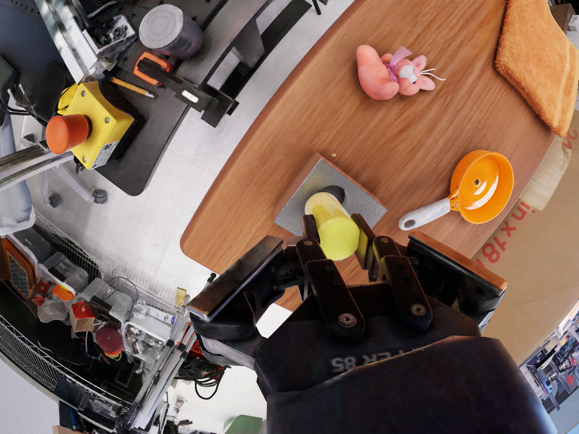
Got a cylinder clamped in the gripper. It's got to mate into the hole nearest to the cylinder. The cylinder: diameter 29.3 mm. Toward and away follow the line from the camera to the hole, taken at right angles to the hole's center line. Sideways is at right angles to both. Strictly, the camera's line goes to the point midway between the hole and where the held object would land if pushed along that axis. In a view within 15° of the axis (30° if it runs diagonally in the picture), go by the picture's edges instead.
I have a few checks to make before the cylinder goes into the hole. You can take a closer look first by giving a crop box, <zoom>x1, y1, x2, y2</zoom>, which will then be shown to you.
<zoom>270, 130, 400, 260</zoom>
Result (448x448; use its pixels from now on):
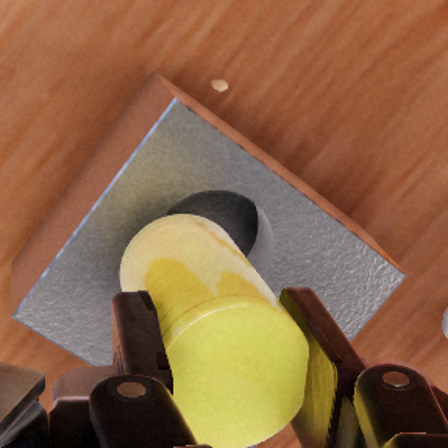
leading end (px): [179, 272]
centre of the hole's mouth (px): [212, 250]
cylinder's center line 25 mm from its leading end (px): [199, 309]
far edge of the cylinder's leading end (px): [204, 321]
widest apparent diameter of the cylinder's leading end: 121 px
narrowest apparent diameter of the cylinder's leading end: 113 px
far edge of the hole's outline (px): [235, 301]
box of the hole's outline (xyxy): [150, 190, 273, 308]
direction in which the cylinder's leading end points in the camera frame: [-0.04, -0.35, 0.94]
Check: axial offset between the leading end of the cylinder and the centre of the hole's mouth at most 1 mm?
no
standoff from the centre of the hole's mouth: 7.6 mm
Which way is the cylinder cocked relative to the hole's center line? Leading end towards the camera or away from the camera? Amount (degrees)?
4° away
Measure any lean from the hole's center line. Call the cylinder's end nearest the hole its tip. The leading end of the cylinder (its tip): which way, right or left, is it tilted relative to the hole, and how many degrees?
Left, 2°
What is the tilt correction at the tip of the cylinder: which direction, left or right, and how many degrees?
Right, 2°
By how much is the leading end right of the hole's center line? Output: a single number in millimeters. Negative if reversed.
-9.5
